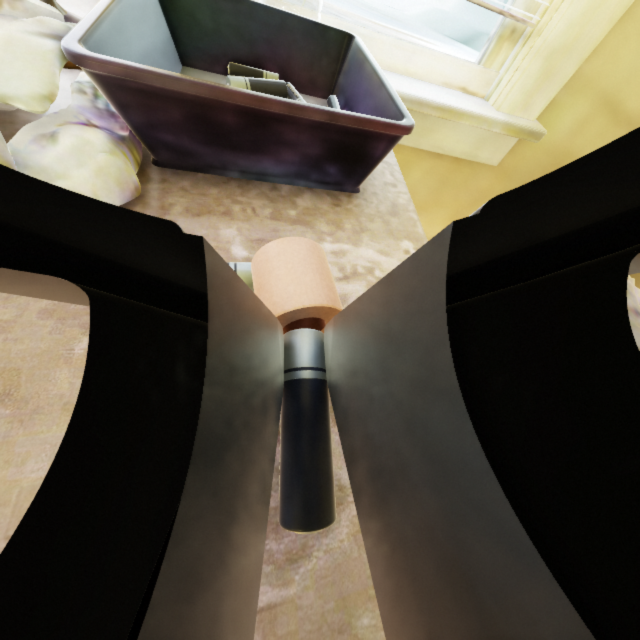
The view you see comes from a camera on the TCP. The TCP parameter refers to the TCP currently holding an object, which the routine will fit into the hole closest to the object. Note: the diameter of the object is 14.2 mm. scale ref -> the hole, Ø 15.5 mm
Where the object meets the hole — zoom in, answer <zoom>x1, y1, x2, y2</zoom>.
<zoom>200, 310, 470, 580</zoom>
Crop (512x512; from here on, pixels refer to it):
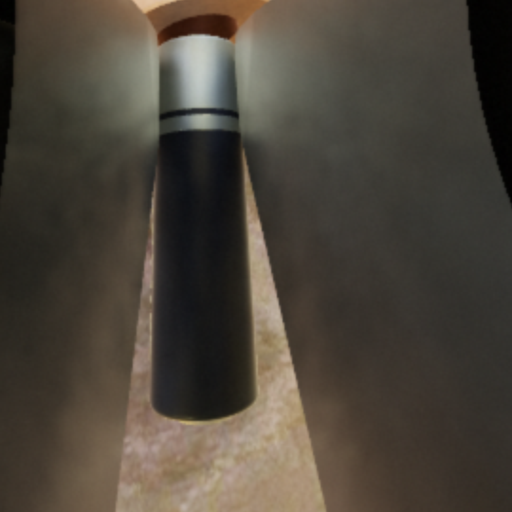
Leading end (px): (197, 44)
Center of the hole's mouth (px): (197, 35)
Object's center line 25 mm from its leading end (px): (200, 196)
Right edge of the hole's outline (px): (238, 25)
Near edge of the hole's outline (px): (193, 16)
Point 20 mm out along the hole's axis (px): (222, 144)
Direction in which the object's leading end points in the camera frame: [-0.05, -0.90, 0.43]
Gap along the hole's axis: 2 mm
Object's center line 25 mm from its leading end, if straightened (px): (230, 192)
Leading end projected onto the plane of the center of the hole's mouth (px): (194, 31)
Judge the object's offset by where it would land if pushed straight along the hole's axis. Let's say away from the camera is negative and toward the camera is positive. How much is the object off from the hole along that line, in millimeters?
+2 mm
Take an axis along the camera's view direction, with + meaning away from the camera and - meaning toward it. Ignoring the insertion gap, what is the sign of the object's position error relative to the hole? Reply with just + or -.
-
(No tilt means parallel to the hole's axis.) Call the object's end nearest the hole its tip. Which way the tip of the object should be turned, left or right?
It should be turned to the left.
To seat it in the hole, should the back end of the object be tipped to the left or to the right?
right
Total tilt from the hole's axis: 11 deg
